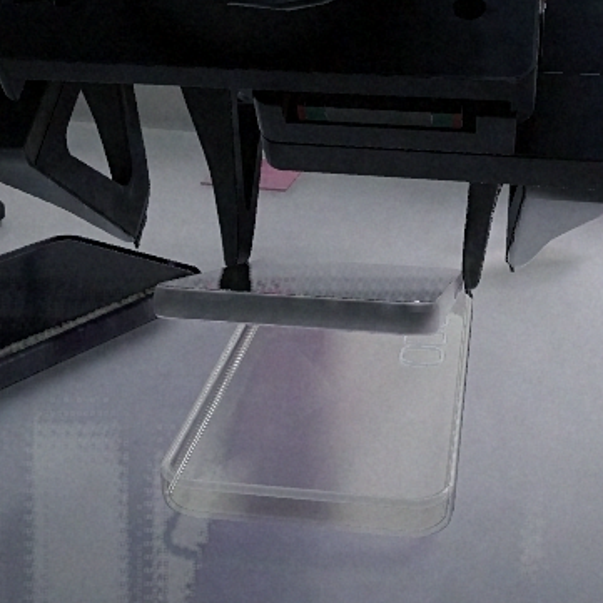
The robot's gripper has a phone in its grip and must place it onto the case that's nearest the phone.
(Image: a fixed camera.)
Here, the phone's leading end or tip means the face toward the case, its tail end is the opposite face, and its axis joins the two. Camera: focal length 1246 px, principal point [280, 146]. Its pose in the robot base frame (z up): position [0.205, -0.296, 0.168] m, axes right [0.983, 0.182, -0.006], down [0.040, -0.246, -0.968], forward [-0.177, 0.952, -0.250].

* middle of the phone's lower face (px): [331, 305]
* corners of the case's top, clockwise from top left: [265, 271], [475, 284], [454, 506], [147, 479]
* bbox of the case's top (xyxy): [147, 271, 475, 506]
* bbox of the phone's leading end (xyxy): [145, 282, 461, 342]
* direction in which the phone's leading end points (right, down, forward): [-0.05, 1.00, -0.03]
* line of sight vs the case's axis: 66°
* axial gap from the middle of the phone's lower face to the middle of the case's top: 20.4 mm
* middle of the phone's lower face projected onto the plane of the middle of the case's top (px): [331, 369]
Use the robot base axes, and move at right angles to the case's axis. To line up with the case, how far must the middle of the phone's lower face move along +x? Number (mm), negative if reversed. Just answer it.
2.0
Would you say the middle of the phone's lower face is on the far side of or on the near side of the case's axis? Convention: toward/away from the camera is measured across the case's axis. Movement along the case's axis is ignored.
near side
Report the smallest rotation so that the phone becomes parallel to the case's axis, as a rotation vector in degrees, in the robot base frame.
[17, 0, 0]
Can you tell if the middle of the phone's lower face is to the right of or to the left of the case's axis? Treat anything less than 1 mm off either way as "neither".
left
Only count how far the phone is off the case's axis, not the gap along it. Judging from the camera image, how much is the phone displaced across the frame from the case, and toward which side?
2.6 mm toward the left
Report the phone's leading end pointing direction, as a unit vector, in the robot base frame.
[0.00, -0.28, -0.96]
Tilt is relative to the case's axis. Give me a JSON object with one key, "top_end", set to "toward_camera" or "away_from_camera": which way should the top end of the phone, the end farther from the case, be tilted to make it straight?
{"top_end": "toward_camera"}
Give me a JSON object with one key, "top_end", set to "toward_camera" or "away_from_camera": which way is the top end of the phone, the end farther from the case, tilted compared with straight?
{"top_end": "away_from_camera"}
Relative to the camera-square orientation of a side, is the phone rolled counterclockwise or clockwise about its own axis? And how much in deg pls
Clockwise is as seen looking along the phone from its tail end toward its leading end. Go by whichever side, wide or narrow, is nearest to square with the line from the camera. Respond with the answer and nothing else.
clockwise, 8°
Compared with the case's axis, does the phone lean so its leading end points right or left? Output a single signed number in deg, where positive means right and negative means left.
-2
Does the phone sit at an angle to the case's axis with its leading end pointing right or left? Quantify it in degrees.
left, 2°
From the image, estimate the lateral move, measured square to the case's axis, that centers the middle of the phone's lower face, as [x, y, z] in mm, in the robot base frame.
[2.0, 3.9, 0.0]
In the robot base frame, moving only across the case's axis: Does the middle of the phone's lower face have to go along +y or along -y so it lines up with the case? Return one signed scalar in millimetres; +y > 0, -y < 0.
3.9
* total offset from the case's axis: 4.4 mm
